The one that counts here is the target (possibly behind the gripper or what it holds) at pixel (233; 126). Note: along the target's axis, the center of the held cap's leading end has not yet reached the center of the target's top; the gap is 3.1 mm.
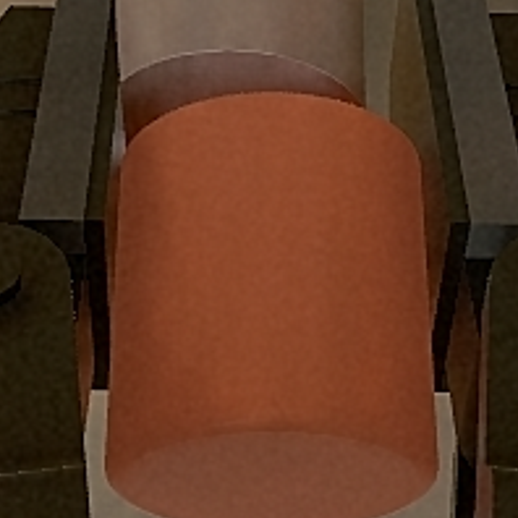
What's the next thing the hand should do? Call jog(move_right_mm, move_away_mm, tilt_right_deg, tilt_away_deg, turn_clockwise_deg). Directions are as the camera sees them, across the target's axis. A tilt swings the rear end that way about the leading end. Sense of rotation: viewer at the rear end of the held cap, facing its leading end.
jog(-3.5, -2.8, -1, 0, 0)
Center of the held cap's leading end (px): [270, 173]
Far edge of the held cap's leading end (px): [267, 243]
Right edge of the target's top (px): [367, 130]
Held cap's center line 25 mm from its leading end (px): [271, 441]
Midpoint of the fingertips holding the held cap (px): [268, 70]
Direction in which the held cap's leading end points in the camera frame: [0.00, -0.82, 0.57]
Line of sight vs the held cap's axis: 60°
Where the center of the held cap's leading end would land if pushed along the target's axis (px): [271, 144]
